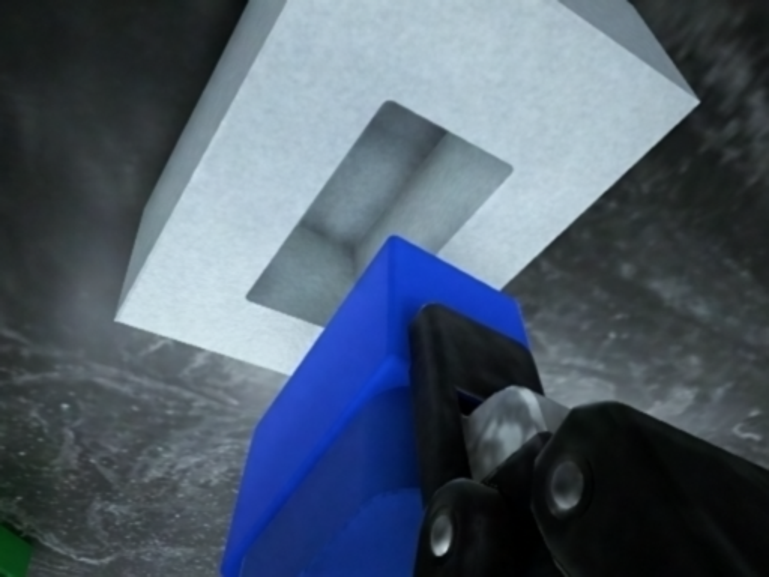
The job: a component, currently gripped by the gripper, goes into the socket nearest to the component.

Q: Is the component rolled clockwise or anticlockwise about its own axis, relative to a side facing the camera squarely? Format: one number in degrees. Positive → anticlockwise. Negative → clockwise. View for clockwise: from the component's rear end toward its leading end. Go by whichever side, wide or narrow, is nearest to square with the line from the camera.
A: -29

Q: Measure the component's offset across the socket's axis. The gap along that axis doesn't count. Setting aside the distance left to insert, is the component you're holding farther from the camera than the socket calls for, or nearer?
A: Farther

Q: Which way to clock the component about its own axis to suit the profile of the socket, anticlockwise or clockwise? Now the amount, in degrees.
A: Clockwise, 1 degree

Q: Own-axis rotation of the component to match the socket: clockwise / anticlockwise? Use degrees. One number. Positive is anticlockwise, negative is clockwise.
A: -1

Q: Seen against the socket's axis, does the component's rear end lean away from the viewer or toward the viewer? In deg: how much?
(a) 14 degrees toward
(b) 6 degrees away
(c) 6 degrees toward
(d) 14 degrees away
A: a
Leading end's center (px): [377, 372]
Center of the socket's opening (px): [369, 238]
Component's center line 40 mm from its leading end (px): [371, 521]
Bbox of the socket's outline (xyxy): [243, 97, 516, 339]
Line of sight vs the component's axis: 40 degrees
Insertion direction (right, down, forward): [-0.06, -0.72, 0.69]
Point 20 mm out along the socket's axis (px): [374, 303]
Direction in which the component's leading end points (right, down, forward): [0.01, -0.54, 0.84]
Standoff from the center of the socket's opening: 24.4 mm
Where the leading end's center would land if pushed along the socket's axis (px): [371, 291]
